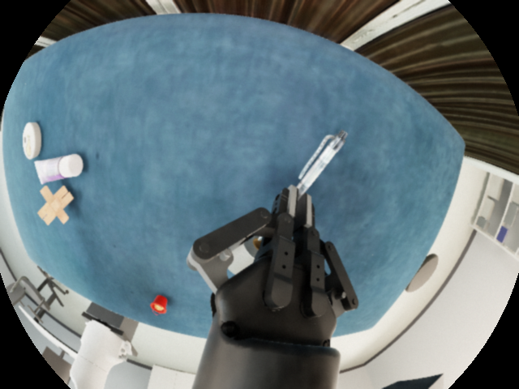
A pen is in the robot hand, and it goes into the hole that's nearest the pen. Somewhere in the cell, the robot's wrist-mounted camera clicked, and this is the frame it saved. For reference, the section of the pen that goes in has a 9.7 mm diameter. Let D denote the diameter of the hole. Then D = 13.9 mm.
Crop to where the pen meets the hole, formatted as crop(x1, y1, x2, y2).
crop(190, 190, 290, 290)
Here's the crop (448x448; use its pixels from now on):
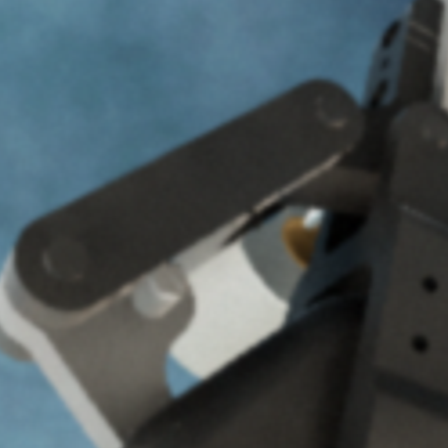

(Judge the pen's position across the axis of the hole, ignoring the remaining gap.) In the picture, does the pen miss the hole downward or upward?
It misses upward in the picture.

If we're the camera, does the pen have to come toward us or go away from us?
away from us

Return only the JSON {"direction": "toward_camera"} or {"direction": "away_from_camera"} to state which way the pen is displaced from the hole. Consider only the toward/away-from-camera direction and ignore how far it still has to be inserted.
{"direction": "toward_camera"}

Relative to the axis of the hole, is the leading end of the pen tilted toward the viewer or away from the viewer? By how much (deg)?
Hard to tell from this view: somewhere between 12° toward and 18° away. A closer look or another angle would help.

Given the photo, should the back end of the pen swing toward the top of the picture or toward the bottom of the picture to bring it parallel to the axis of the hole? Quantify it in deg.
Unclear from this view: somewhere between 8° up and 22° down. A closer look or another angle would help.
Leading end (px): x=309, y=223
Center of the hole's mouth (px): x=308, y=244
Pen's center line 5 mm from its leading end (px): x=319, y=212
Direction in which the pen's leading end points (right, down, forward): [-0.49, 0.72, 0.49]
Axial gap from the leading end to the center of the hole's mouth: 8 mm
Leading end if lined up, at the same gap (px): x=326, y=229
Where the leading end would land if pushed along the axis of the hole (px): x=291, y=238
